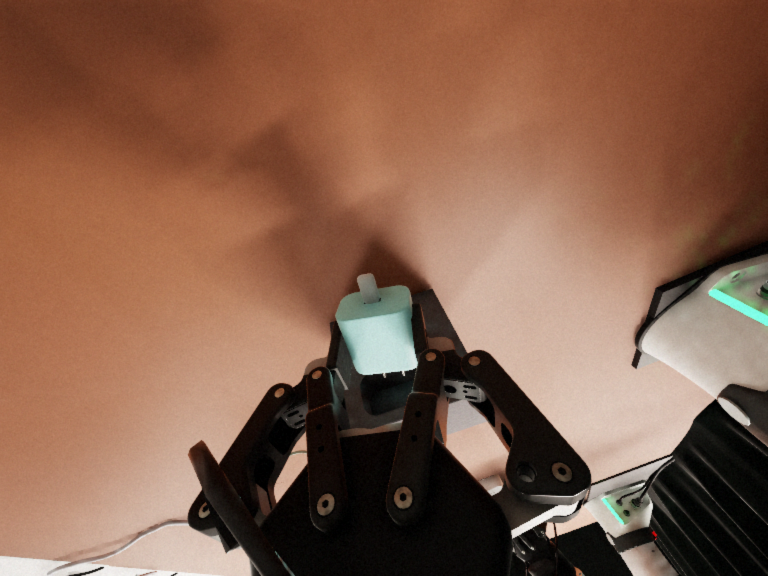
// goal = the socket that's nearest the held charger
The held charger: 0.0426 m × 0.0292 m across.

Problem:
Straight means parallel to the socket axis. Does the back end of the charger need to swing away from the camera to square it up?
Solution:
No
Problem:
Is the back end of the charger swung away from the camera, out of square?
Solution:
Yes
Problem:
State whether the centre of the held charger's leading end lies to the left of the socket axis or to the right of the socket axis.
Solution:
Right
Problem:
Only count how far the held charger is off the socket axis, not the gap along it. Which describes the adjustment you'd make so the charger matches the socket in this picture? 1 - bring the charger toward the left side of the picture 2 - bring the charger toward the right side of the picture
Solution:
1
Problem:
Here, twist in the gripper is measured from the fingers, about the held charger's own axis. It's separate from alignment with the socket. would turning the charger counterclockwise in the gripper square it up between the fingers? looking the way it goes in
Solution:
yes
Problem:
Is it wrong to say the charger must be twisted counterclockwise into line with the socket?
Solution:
No
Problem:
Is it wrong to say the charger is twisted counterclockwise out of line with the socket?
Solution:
Yes
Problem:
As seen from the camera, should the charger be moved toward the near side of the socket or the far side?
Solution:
far
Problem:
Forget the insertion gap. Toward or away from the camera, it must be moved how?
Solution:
Away from the camera
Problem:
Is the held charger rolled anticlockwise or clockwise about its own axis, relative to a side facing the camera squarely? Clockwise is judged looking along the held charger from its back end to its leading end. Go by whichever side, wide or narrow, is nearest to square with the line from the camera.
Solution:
Clockwise
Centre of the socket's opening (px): [393, 386]
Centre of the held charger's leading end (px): [394, 373]
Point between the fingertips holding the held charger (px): [380, 319]
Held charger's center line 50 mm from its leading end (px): [375, 312]
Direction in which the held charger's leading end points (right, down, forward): [0.24, 0.85, 0.47]
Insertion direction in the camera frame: [0.24, 0.73, 0.65]
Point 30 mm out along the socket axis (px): [383, 362]
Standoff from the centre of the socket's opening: 17.0 mm
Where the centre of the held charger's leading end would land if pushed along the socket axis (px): [399, 386]
